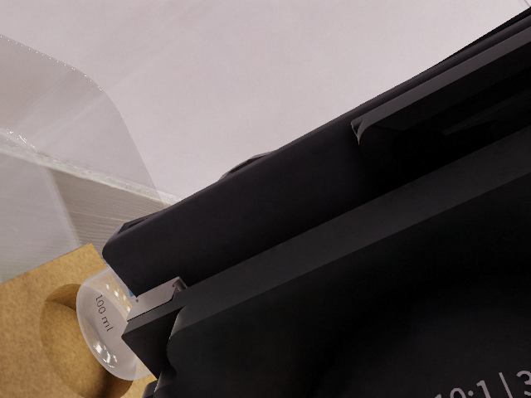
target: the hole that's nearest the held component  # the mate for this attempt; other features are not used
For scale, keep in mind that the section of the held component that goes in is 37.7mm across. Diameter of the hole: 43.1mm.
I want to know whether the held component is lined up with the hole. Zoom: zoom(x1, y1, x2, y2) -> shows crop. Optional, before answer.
zoom(0, 188, 210, 398)
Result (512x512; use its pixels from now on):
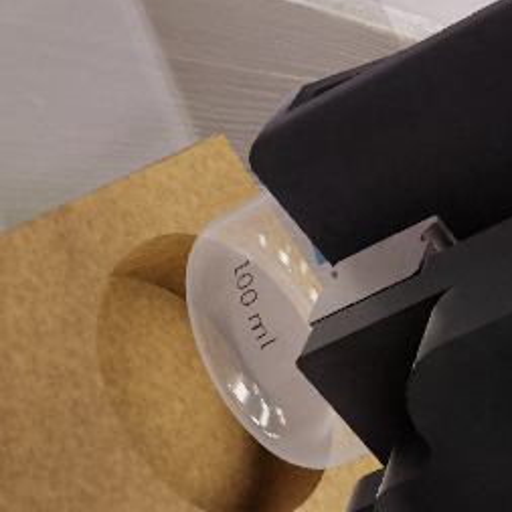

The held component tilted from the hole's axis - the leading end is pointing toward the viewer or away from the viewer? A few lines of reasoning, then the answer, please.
Leading end at (269, 344)
10 mm back along its center line: (330, 311)
If it were straight, that would be at (324, 311)
The difference has a component of 6.2 px away from the viewer
At about 4.36 px/mm, that's 6.2 / 4.36 = 1.4 mm
Its tail end leans asin(1.4 / 10) = 8° that way, so its leading end points toward the viewer
Final answer: toward

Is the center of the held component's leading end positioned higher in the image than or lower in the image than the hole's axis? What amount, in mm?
0.0 mm

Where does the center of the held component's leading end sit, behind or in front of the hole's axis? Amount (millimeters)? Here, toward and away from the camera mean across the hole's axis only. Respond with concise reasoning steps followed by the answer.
Leading end at (269, 344), hole at (224, 371)
Gap along the axis ≈ 9.9 mm
Pushed straight in, it lands at (217, 376)
Its miss has a component of 9.2 px toward the viewer
Scale that way ≈ 4.89 px/mm
Offset = 9.2 / 4.89 = 1.9 mm
Final answer: 1.9 mm in front

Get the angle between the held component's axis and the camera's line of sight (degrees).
62

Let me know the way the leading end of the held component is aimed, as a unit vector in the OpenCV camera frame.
[-0.86, 0.49, 0.13]

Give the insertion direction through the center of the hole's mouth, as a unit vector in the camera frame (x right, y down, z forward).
[-0.82, 0.51, 0.27]

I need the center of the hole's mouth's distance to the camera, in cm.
19.5 cm
